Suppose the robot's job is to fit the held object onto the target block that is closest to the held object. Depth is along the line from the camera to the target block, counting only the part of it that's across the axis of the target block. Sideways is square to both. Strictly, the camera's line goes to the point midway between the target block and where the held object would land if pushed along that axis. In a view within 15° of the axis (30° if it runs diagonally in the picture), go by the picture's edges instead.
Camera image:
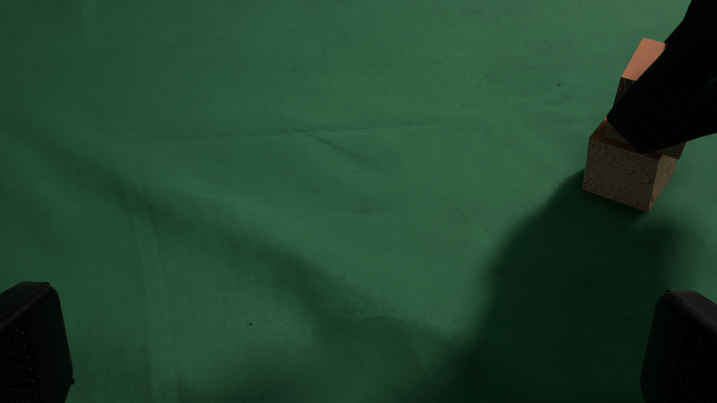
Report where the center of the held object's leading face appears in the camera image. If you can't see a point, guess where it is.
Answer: (651, 126)
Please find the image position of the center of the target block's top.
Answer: (637, 128)
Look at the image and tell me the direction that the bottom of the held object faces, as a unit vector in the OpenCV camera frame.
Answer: [0.04, 0.70, 0.71]
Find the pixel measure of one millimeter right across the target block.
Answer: 2.5
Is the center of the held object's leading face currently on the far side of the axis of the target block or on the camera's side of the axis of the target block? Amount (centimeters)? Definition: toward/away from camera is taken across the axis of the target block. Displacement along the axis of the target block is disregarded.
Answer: 0.38 cm to the camera's side
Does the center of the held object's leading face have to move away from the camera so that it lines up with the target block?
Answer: yes
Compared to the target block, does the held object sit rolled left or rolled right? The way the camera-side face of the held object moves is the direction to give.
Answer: right
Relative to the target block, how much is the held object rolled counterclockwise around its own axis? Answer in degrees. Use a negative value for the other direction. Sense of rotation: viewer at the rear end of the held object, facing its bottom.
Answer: 7
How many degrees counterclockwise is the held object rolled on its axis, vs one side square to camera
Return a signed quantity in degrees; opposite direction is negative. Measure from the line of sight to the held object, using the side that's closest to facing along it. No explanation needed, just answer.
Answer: -4
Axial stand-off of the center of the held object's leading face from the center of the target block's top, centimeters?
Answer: 0.46 cm
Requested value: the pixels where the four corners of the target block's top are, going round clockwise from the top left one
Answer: (618, 100), (687, 119), (659, 160), (587, 138)
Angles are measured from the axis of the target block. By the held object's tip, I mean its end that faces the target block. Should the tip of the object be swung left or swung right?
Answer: It should be swung right.
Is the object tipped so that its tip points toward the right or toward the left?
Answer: Its tip points toward the left.
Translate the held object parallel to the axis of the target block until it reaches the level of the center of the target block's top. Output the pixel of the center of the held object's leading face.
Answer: (649, 135)
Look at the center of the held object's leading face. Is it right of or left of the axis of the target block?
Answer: right
